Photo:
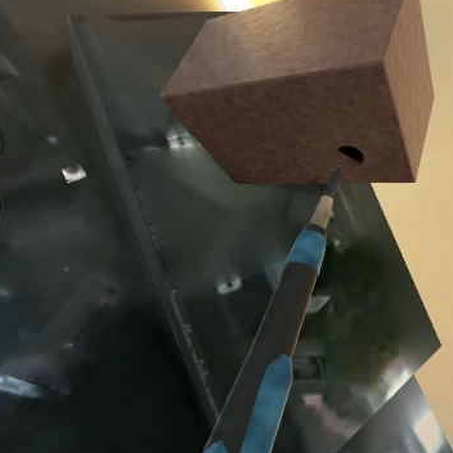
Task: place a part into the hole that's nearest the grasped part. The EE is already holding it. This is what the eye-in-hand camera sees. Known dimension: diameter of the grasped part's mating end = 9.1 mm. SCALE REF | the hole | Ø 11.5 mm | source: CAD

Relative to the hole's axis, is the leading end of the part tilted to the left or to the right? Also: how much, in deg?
Right, 1°
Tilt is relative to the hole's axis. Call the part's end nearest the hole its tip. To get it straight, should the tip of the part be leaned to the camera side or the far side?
Lean it 6° to the camera side.
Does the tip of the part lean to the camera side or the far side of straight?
It leans to the far side, by 6°.
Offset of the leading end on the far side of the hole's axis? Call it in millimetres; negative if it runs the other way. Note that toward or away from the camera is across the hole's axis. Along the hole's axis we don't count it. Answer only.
-2.9
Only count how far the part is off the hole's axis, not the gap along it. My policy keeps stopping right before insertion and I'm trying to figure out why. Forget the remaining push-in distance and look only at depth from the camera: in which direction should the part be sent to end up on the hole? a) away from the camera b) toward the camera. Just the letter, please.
a
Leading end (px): [338, 167]
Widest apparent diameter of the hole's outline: 29 px
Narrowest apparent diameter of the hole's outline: 19 px
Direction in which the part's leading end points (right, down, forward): [0.29, -0.83, 0.48]
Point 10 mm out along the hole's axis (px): [343, 176]
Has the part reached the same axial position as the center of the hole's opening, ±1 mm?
No
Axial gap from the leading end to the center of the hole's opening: 9.2 mm
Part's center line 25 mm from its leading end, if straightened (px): [320, 223]
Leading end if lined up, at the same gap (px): [344, 174]
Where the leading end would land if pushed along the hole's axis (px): [344, 149]
